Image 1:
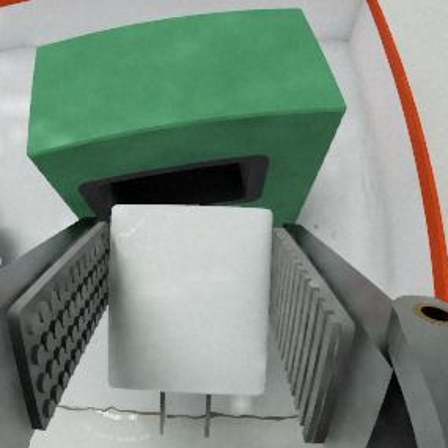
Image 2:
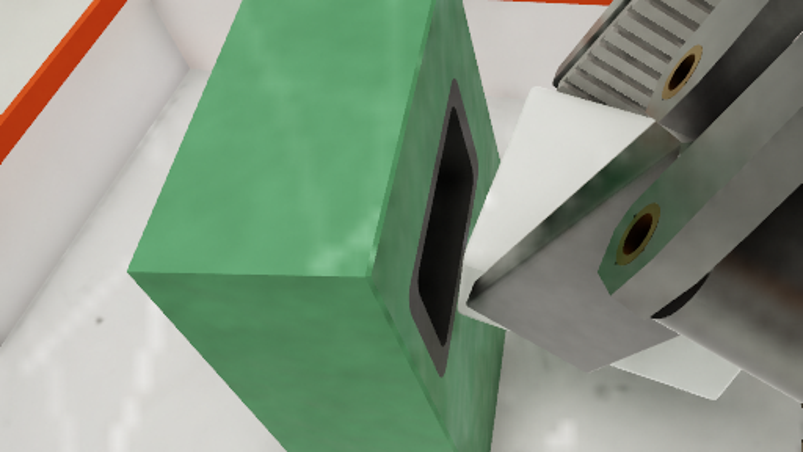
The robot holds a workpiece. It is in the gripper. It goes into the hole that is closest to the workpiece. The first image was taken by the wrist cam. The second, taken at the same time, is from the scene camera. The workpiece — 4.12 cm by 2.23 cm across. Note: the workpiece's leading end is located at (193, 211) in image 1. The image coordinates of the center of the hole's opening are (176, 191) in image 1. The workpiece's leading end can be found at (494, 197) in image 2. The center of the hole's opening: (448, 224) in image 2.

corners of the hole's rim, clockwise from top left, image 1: (95, 185), (251, 161), (245, 199), (115, 219)
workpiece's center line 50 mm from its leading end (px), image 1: (186, 392)
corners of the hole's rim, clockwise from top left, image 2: (453, 99), (474, 176), (444, 352), (415, 285)
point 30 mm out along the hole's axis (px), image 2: (612, 224)
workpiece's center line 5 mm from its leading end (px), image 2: (520, 205)
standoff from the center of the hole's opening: 8.7 mm
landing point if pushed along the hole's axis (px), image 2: (448, 197)
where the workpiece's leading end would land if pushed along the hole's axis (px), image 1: (188, 184)
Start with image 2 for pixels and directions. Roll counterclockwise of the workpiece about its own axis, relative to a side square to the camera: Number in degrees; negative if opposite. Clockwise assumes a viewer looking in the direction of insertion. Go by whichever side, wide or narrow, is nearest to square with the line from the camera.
-35
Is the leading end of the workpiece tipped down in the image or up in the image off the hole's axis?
up
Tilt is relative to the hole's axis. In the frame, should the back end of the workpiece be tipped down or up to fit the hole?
up
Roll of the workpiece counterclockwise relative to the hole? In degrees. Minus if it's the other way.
0
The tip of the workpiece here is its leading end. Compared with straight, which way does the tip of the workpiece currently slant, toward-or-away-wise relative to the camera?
Toward the camera
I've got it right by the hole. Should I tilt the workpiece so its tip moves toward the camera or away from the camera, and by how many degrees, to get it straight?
Tip away from the camera, 6°
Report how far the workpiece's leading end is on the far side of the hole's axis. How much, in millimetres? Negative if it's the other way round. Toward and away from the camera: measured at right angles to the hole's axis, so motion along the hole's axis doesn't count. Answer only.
-0.4
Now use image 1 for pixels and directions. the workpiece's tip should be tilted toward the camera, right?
no
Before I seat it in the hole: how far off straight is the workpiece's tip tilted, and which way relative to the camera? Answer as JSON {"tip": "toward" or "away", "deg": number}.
{"tip": "toward", "deg": 15}
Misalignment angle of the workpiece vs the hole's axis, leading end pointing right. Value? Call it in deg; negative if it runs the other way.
+10
